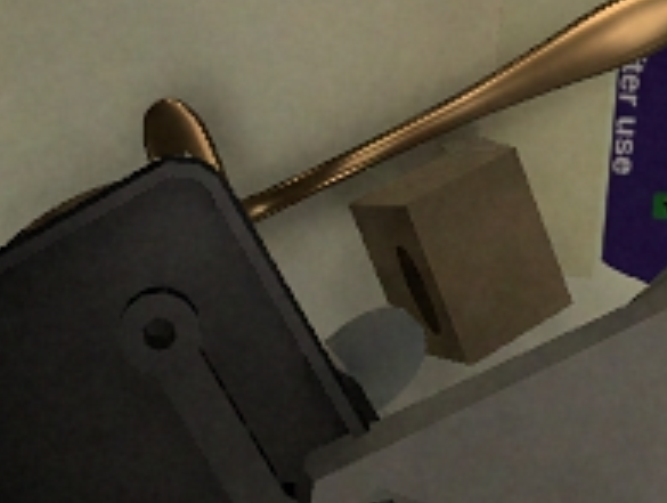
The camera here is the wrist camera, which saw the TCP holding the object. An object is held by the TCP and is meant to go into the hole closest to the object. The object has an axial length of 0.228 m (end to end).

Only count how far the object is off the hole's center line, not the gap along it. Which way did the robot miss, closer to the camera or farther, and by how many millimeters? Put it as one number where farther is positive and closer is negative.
-12.2 mm

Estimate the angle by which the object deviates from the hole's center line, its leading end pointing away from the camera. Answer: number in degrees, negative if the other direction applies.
3
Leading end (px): (417, 326)
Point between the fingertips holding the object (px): (171, 499)
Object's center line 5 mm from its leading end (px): (397, 341)
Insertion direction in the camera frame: [0.82, -0.42, 0.40]
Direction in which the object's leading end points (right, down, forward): [0.75, -0.49, 0.45]
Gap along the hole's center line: 9.5 mm
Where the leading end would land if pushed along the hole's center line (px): (456, 303)
